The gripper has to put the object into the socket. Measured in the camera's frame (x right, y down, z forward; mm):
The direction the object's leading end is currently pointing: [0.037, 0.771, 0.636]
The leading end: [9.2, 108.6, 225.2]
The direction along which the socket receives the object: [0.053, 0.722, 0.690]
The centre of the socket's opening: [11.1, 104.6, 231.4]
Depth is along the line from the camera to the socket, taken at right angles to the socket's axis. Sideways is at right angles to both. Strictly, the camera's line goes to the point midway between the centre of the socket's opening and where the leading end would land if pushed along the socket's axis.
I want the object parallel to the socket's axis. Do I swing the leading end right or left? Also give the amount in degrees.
Right, 1 degree
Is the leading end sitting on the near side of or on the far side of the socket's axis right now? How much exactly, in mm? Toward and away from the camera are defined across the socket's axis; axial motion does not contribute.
Near side, 7 mm
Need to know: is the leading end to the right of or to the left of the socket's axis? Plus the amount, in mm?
Left, 2 mm
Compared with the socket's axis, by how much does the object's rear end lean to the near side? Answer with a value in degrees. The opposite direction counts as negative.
-4
